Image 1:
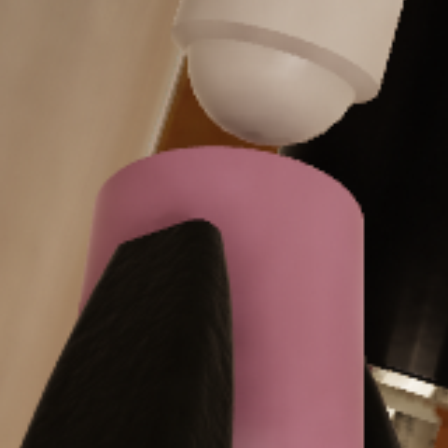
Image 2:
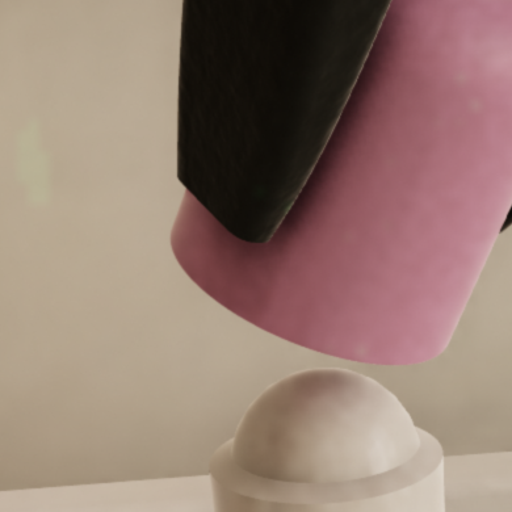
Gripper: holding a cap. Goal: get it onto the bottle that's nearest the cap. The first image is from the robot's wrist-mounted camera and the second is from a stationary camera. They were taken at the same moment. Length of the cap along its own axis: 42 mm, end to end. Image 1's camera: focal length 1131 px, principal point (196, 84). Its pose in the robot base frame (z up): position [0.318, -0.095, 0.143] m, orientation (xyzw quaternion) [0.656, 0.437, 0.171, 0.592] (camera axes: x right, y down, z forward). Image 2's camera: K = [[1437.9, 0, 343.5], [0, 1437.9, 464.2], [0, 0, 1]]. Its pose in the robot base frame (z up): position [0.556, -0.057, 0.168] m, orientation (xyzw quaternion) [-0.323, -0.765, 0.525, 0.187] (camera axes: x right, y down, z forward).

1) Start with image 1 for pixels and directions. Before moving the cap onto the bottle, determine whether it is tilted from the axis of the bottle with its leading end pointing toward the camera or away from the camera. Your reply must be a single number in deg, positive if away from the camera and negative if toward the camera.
23

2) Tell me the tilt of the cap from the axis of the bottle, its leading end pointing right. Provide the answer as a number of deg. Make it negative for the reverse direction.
-11
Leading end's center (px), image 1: (227, 221)
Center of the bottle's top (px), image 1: (250, 139)
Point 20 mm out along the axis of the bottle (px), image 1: (208, 279)
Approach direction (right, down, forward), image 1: [0.29, -0.93, 0.24]
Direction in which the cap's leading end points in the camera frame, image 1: [0.08, -0.79, 0.61]
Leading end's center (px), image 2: (311, 284)
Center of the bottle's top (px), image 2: (320, 373)
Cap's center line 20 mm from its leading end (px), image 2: (371, 137)
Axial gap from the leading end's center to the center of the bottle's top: 11.7 mm
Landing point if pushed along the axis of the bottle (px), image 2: (317, 374)
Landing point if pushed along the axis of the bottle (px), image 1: (252, 140)

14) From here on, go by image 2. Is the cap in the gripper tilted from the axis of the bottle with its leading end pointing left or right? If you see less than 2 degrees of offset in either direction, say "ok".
Left

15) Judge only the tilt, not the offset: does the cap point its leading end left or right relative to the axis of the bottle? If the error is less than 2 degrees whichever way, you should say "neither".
Left
